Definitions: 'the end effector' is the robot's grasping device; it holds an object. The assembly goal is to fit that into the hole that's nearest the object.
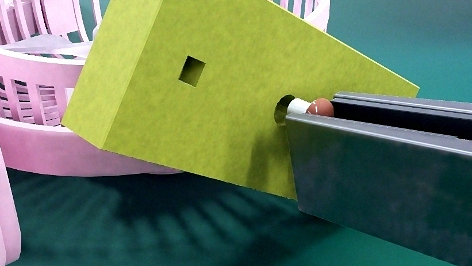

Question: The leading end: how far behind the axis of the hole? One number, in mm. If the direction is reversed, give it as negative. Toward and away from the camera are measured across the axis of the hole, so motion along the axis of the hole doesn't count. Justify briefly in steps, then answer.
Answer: Leading end at [294, 108], hole at [285, 110]
Gap along the axis ≈ 3.4 mm
Pushed straight in, it lands at [286, 105]
Its miss has a component of 1.0 px toward the viewer
Scale that way ≈ 2.05 px/mm
Offset = 1.0 / 2.05 = 0.5 mm
=> -0.5

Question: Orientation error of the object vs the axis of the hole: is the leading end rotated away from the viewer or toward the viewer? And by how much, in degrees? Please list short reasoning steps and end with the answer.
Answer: Leading end at [294, 108]
10 mm back along its center line: [319, 119]
If it were straight, that would be at [319, 119]
The difference has a component of 0.1 px toward the viewer
At about 2.02 px/mm, that's 0.1 / 2.02 = 0.0 mm
Its back end leans asin(0.0 / 10) = 0° that way
=> 0°

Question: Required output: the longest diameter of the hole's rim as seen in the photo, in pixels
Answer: 33 px

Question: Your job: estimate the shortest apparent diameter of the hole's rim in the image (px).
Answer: 20 px

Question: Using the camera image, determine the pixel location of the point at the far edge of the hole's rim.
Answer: [295, 114]

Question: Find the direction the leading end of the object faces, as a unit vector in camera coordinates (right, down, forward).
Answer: [-0.63, -0.33, 0.70]

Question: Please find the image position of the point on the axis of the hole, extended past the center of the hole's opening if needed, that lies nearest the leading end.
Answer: [293, 113]
